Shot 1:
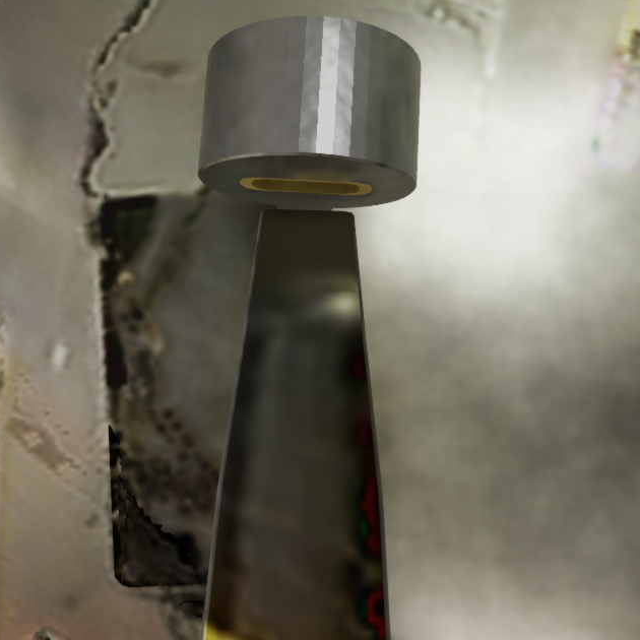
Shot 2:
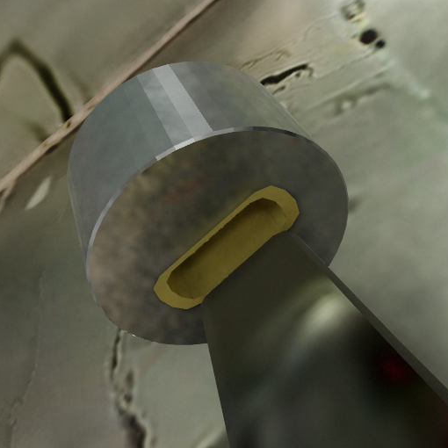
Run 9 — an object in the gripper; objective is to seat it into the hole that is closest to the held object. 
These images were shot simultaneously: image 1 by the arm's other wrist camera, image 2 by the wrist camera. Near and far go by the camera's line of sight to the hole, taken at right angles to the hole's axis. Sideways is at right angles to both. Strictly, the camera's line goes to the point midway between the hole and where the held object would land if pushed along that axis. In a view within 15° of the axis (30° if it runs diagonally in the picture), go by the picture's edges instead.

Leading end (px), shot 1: (307, 215)
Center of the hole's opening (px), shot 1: (305, 186)
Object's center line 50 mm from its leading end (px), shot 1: (302, 388)
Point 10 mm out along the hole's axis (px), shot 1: (303, 220)
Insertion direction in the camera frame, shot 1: [0.07, -0.99, 0.12]
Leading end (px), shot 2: (252, 278)
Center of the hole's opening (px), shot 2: (226, 250)
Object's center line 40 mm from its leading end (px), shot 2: (328, 422)
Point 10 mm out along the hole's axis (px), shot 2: (242, 280)
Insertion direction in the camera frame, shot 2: [-0.33, -0.56, 0.76]
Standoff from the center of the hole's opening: 7.9 mm
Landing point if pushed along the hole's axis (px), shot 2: (240, 255)
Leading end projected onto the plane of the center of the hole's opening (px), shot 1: (308, 190)

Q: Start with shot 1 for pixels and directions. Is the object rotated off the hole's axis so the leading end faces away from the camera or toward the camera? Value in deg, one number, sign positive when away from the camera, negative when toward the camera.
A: 9

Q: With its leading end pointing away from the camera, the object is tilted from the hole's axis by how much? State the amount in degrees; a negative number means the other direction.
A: 9

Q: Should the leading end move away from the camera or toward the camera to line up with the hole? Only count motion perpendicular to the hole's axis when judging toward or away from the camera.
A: Toward

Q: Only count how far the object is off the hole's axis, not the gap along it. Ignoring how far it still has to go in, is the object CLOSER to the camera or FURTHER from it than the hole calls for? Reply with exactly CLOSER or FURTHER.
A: FURTHER

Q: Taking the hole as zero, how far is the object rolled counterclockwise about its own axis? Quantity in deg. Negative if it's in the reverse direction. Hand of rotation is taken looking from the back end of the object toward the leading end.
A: 0
